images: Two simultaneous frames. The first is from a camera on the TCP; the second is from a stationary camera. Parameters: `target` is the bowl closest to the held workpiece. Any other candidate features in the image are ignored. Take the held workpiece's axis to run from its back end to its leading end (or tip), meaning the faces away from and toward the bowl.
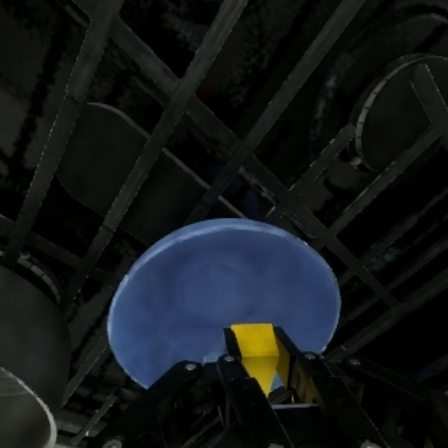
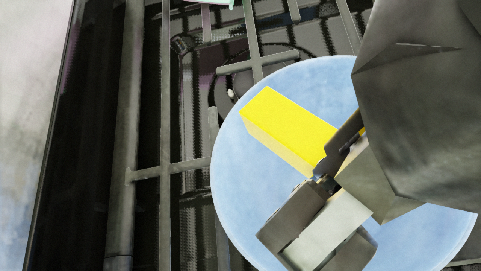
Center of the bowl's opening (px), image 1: (227, 337)
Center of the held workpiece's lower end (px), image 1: (244, 361)
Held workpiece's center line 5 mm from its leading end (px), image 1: (245, 366)
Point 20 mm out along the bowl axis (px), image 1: (231, 357)
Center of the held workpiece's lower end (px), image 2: (304, 151)
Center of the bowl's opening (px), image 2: (333, 158)
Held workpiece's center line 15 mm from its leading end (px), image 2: (301, 138)
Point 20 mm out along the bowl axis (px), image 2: (333, 145)
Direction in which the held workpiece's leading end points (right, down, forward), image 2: [0.27, 0.54, 0.80]
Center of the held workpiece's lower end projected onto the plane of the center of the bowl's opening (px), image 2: (306, 159)
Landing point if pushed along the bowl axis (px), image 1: (241, 348)
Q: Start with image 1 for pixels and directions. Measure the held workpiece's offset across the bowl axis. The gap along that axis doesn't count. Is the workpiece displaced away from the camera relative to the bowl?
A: Yes
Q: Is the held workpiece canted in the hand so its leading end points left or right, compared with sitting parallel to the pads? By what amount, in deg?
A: Hard to tell from this view: somewhere between 20.0 degrees left and 20.0 degrees right. I'd look again from closer, or from another side.
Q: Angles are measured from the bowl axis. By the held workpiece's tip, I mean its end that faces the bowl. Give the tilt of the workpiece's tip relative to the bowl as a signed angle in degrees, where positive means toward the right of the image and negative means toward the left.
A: +3.0°
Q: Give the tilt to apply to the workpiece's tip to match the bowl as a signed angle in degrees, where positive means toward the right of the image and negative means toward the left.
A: -3.0°
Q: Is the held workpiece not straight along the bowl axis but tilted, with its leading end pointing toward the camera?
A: Yes
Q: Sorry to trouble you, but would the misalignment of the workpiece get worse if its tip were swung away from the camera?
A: No
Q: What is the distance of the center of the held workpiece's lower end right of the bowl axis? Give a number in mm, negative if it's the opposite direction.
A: 8.7
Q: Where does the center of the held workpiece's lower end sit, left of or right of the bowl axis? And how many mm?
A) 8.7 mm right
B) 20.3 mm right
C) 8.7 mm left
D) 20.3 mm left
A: A
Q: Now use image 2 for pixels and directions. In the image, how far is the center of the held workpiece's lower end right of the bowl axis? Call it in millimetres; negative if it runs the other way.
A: -17.5
